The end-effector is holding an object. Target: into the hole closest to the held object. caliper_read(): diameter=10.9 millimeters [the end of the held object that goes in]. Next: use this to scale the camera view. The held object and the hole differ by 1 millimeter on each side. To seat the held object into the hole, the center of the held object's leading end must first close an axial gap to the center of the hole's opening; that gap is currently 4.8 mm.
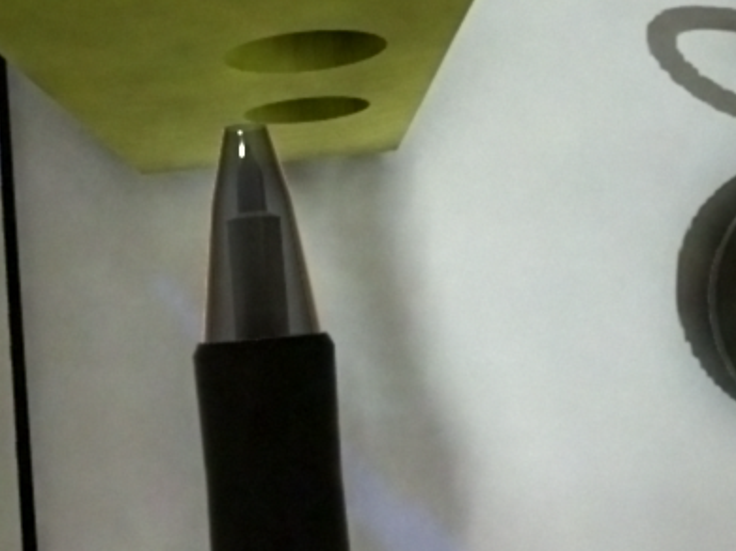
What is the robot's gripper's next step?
Move the object 5.2 mm right and 3.4 mm to the near side. Then guide it straight in.
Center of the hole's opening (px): (305, 53)
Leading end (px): (245, 127)
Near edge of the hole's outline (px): (305, 31)
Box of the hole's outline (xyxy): [222, 29, 387, 73]
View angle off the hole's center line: 76 degrees
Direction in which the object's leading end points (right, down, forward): [-0.09, -0.99, 0.09]
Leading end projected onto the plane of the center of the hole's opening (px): (240, 69)
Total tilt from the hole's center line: 1 degree
